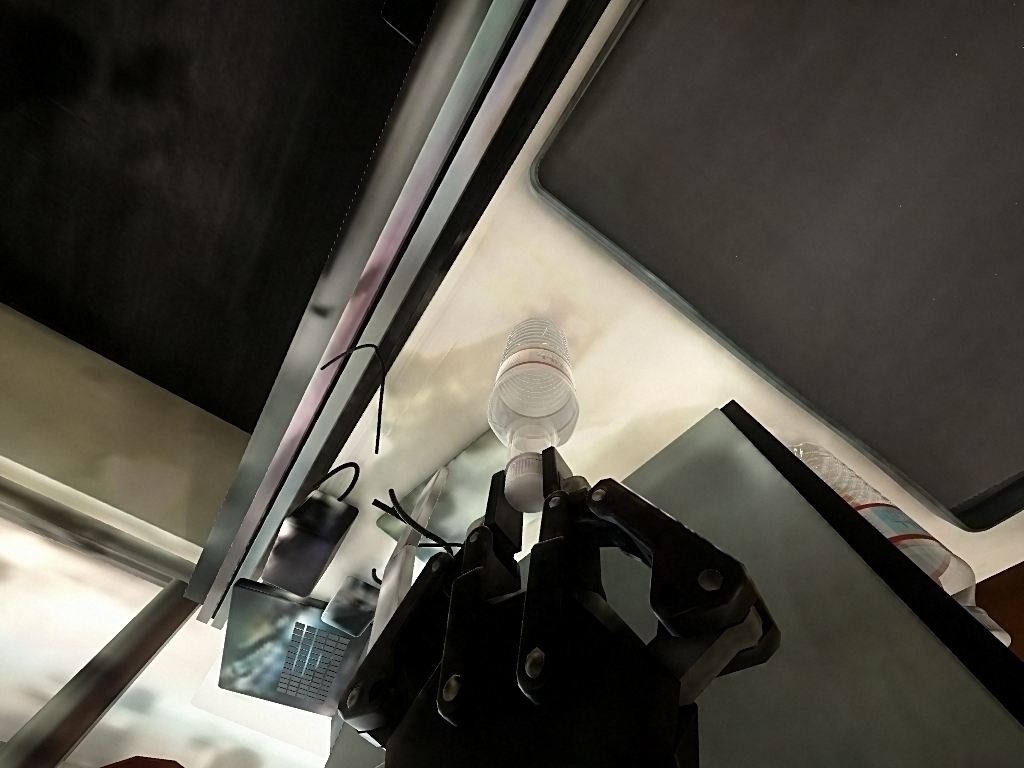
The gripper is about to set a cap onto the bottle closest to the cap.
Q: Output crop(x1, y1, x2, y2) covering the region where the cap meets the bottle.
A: crop(490, 420, 590, 520)
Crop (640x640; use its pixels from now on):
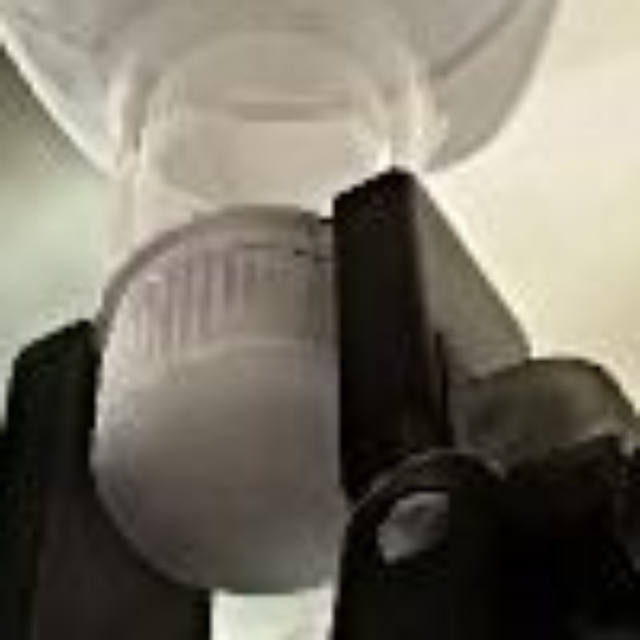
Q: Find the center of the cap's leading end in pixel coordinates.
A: [260, 337]
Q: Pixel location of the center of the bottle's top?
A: [261, 223]
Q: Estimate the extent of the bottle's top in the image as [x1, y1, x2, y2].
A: [133, 115, 390, 326]
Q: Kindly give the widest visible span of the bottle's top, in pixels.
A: 260 px
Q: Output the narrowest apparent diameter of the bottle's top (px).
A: 211 px
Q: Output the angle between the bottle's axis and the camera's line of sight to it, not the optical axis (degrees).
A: 36°
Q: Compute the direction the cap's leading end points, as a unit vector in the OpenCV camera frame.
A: [0.05, -0.43, 0.90]
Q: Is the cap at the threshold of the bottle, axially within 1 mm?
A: no
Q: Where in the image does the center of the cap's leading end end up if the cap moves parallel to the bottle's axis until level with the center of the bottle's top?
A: [263, 259]
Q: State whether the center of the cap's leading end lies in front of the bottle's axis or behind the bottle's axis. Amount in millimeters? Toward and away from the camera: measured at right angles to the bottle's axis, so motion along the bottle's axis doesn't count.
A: behind, 3.7 mm
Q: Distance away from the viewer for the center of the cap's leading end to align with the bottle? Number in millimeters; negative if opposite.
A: -3.7
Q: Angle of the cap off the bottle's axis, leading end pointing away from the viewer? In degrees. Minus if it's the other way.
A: 0
